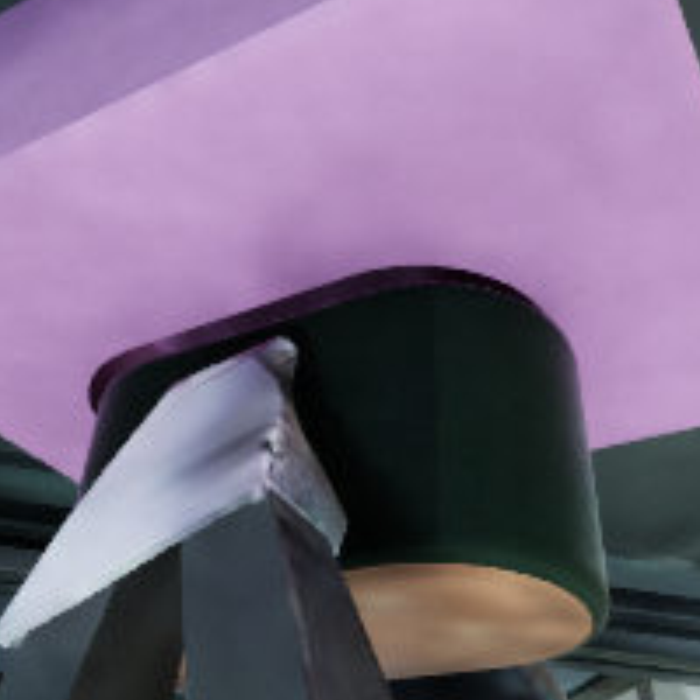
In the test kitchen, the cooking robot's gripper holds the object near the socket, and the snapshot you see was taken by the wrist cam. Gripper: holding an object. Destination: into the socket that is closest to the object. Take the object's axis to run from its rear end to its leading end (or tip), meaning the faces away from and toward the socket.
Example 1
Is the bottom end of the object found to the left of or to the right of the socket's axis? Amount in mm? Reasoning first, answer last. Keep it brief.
Leading end at (325, 392), socket at (311, 386)
Gap along the axis ≈ 2.2 mm
Pushed straight in, it lands at (326, 379)
Its miss has a component of 14.4 px to the right
Scale that way ≈ 7.11 px/mm
Offset = 14.4 / 7.11 = 2.0 mm
Answer: Right, 2.0 mm
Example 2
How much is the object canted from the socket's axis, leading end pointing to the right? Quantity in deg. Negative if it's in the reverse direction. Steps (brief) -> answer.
Leading end at (325, 392)
10 mm back along its center line: (321, 457)
If it were straight, that would be at (322, 457)
The difference has a component of 0.9 px to the left
At about 7.61 px/mm, that's 0.9 / 7.61 = 0.1 mm
Its rear end leans asin(0.1 / 10) = 1° that way, so its leading end points to the right
Answer: 1
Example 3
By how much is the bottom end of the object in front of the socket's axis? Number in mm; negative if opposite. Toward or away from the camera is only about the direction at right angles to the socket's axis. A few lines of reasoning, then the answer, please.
Leading end at (325, 392), socket at (311, 386)
Gap along the axis ≈ 2.2 mm
Pushed straight in, it lands at (326, 379)
Its miss has a component of 8.4 px toward the viewer
Scale that way ≈ 3.88 px/mm
Offset = 8.4 / 3.88 = 2.2 mm
Answer: 2.2
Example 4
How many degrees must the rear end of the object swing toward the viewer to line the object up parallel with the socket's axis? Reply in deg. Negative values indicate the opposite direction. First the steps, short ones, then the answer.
Leading end at (325, 392)
10 mm back along its center line: (321, 457)
If it were straight, that would be at (322, 457)
The difference has a component of 0.3 px away from the viewer
At about 3.68 px/mm, that's 0.3 / 3.68 = 0.1 mm
Its rear end leans asin(0.1 / 10) = 1° that way, so its leading end points toward the viewer
Answer: 1
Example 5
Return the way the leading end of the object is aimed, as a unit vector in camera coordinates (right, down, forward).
[0.06, -0.78, 0.63]
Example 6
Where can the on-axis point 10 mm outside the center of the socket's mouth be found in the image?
(307, 449)
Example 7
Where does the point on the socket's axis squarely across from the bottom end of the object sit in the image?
(310, 400)
